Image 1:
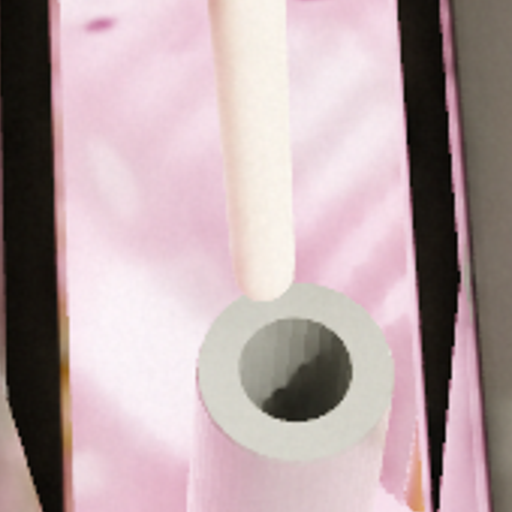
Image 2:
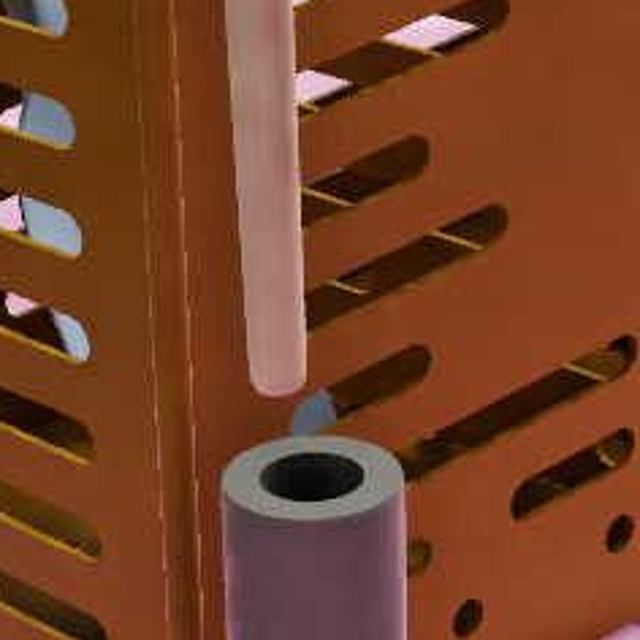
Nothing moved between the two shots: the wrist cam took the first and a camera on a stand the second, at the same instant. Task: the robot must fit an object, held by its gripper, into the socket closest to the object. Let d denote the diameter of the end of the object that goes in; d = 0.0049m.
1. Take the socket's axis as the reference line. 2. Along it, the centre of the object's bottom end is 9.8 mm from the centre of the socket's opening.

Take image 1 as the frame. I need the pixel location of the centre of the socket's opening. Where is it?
(295, 369)

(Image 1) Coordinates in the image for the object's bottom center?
(264, 280)

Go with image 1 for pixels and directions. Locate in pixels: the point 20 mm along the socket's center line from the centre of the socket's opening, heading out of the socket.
(310, 238)

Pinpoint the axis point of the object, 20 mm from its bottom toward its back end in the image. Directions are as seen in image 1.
(254, 138)

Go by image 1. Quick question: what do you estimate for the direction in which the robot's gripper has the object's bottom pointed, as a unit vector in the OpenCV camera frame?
[0.00, 0.65, 0.76]

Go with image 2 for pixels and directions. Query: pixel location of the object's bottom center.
(278, 387)

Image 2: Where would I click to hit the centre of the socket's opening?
(311, 476)

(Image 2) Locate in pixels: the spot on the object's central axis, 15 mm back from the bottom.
(270, 225)

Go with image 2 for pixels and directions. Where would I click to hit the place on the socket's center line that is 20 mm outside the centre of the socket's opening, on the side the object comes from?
(305, 258)

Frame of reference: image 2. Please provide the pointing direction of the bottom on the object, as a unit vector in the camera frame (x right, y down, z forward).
[0.16, 0.81, 0.56]

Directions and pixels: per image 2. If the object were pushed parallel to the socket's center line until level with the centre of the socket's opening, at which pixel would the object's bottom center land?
(282, 492)

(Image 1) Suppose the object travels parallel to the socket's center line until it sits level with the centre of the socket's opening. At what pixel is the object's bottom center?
(258, 343)

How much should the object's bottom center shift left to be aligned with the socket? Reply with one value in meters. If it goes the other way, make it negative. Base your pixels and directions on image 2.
-0.002

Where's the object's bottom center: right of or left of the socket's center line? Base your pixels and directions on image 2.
Left

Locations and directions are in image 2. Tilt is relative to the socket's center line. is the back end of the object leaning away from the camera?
no

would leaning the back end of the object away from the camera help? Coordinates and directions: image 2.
yes

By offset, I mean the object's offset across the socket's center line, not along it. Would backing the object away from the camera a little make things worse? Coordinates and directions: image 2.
No

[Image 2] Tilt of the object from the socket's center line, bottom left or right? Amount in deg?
1 degree right
